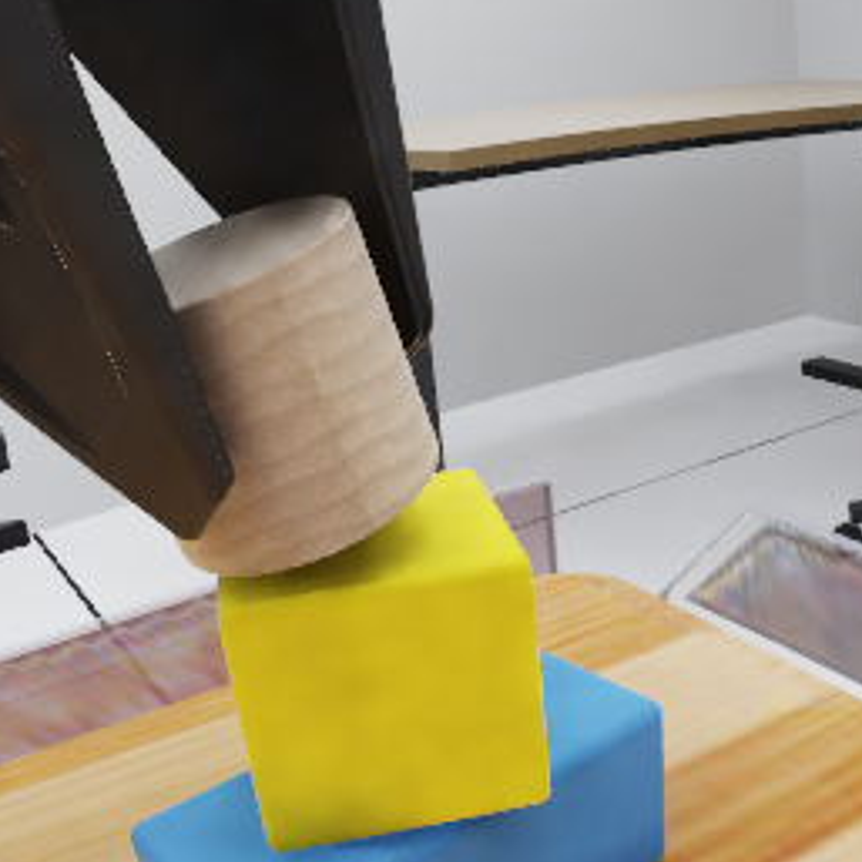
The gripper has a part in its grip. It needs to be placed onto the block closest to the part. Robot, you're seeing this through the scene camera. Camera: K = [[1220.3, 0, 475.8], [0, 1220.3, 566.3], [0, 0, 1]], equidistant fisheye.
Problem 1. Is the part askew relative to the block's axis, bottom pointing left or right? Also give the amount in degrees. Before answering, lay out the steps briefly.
Bottom at (308, 494)
20 mm back along its center line: (239, 334)
If it were straight, that would be at (281, 318)
The difference has a component of 42.4 px left
At about 9.58 px/mm, that's 42.4 / 9.58 = 4.4 mm
Its upper end leans asin(4.4 / 20) = 13° that way, so its bottom points right
Final answer: 13° right
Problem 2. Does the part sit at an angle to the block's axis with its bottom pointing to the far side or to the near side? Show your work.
If it were straight, the part would be seen about 70° from end-on
It's seen about 65° from end-on
Its upper end leans 70 - 65 = 5° to the near side, so its bottom points to the far side
Final answer: Far side
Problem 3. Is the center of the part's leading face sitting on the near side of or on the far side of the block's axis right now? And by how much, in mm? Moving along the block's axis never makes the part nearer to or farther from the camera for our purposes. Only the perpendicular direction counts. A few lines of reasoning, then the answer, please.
Bottom at (308, 494), block at (358, 529)
Gap along the axis ≈ 5.3 mm
Pushed straight on, it lands at (315, 539)
Its miss has a component of 2.9 px to the near side
Scale that way ≈ 3.33 px/mm
Offset = 2.9 / 3.33 = 0.9 mm
Final answer: 0.9 mm to the near side
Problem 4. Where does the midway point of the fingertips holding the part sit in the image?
(324, 421)
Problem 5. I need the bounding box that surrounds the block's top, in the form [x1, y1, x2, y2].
[213, 463, 533, 612]
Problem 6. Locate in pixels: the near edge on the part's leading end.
(319, 560)
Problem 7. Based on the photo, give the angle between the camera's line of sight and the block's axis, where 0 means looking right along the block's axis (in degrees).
68
